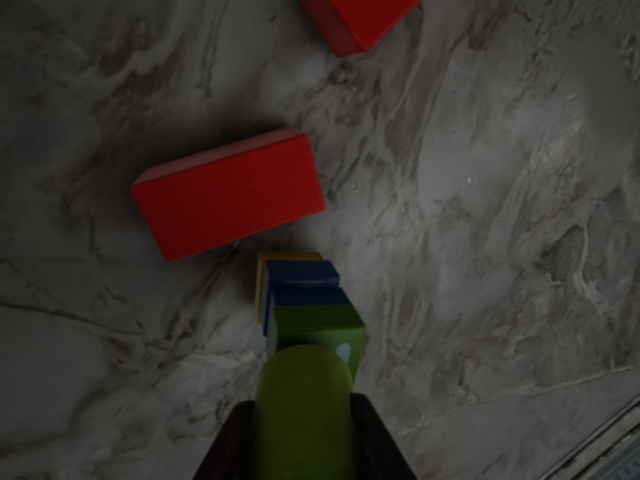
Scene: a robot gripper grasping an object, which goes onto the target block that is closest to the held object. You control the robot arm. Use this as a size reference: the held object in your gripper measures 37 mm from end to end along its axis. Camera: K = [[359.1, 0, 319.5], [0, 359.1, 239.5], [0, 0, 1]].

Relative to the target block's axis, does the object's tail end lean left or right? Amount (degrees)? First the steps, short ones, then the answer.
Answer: Leading end at (304, 380)
20 mm back along its center line: (305, 439)
If it were straight, that would be at (321, 437)
The difference has a component of 15.6 px left
At about 4.02 px/mm, that's 15.6 / 4.02 = 3.9 mm
Its tail end leans asin(3.9 / 20) = 11° that way, so its leading end points right
Final answer: 11° left

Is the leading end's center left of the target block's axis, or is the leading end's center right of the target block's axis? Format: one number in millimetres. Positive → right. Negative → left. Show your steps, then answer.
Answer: Leading end at (304, 380), target block at (319, 365)
Gap along the axis ≈ 5.2 mm
Pushed straight on, it lands at (301, 369)
Its miss has a component of 18.1 px left
Scale that way ≈ 3.17 px/mm
Offset = 18.1 / 3.17 = 5.7 mm
Final answer: -5.7

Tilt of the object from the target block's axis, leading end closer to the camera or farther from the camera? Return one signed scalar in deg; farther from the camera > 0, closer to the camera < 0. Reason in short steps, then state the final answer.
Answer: Leading end at (304, 380)
20 mm back along its center line: (305, 439)
If it were straight, that would be at (321, 437)
The difference has a component of 3.1 px closer to the camera
At about 2.68 px/mm, that's 3.1 / 2.68 = 1.2 mm
Its tail end leans asin(1.2 / 20) = 3° that way, so its leading end points farther from the camera
Final answer: 3
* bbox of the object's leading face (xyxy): [257, 342, 350, 415]
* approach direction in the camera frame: [-0.25, -0.37, 0.89]
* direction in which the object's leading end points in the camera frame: [-0.05, -0.37, 0.93]
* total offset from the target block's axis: 5.9 mm
